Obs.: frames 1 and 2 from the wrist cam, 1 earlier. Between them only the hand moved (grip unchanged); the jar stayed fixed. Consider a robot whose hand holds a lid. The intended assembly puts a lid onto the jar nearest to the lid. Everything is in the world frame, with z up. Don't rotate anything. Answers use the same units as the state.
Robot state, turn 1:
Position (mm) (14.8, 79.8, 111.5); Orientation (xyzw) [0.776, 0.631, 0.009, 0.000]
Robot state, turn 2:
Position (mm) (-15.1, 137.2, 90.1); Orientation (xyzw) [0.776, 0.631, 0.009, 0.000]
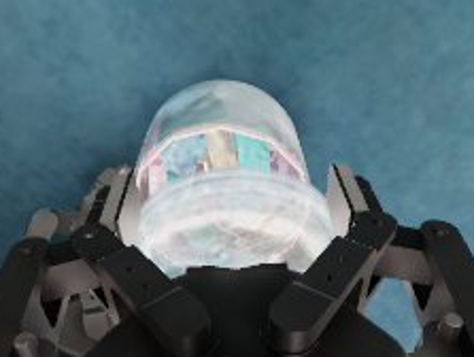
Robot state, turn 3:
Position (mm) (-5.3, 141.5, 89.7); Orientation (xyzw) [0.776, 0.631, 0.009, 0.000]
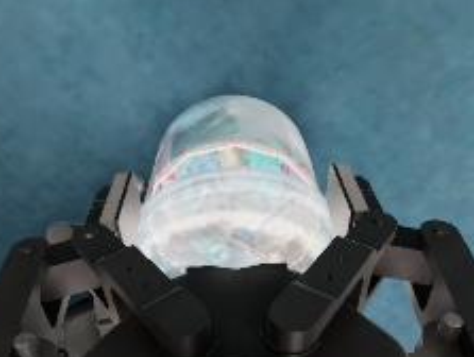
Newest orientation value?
[0.776, 0.631, 0.009, 0.000]

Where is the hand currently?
(-5.3, 141.5, 89.7)

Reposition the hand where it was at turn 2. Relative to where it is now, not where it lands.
(-9.8, -4.3, 0.4)

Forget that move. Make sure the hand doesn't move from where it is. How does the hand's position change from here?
(0.0, 0.0, 0.0)
